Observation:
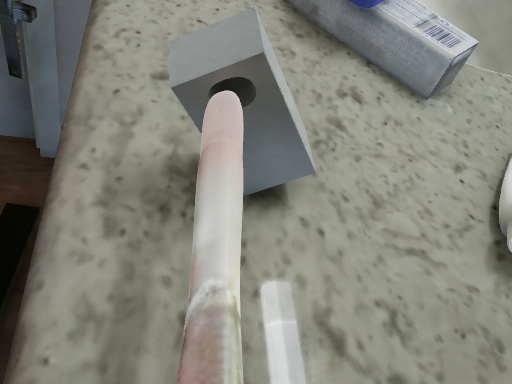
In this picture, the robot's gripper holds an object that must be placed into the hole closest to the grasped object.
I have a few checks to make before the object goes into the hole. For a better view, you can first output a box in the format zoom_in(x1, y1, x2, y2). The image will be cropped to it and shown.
zoom_in(150, 50, 290, 190)
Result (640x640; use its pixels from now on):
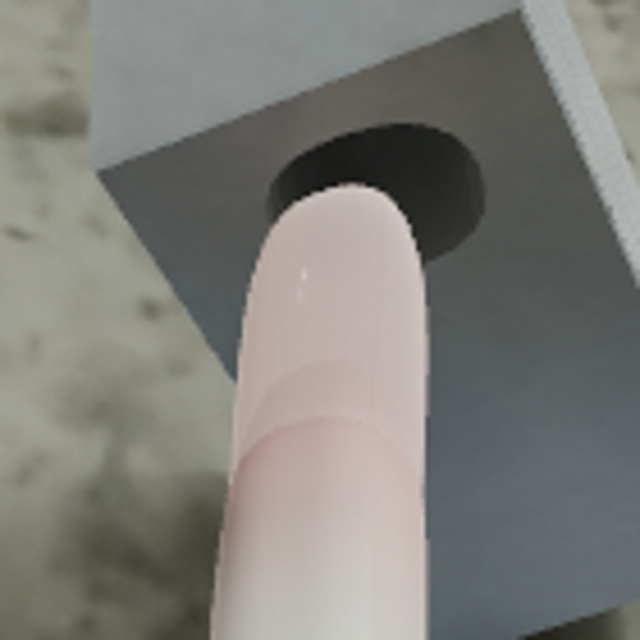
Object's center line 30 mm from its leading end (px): [324, 514]
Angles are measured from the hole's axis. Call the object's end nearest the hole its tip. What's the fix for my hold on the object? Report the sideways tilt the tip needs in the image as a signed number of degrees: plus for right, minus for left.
-5°
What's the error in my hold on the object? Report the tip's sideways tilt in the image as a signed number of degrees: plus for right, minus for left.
5°
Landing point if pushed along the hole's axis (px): [340, 208]
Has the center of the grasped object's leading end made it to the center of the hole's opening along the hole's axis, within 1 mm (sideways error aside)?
Yes
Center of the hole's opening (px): [376, 204]
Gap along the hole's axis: 0.0007 m
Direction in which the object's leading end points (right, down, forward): [-0.01, -0.72, 0.69]
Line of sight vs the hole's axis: 39°
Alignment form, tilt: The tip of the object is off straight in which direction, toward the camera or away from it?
The tip is off straight by 5° away from the camera.
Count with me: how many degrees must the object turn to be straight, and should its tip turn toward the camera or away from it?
5 degrees, toward the camera.
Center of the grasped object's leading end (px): [341, 214]
